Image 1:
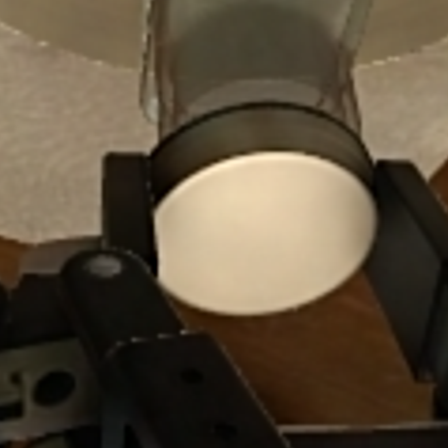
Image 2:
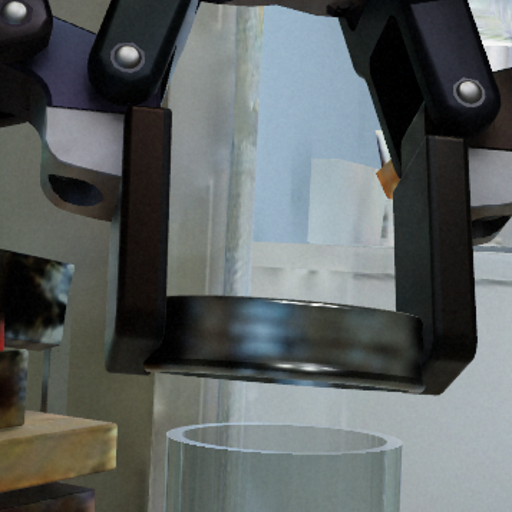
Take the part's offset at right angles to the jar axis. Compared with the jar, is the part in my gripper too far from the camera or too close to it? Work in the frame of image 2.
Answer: It's too close to the camera.
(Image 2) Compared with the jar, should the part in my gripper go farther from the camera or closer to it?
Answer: It should go farther from the camera.
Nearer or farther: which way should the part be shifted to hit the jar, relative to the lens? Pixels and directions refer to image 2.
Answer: Farther
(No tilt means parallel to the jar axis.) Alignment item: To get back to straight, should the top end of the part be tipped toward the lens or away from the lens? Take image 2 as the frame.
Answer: The top end should be tipped 7° toward the lens.
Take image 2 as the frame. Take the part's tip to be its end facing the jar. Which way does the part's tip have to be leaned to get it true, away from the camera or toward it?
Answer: Away
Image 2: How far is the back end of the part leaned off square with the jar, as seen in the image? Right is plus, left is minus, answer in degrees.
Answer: 2°
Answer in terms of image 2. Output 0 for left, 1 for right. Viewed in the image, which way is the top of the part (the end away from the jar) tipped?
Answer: 1
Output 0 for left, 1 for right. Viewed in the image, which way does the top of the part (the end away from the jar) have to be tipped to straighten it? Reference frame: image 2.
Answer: 0
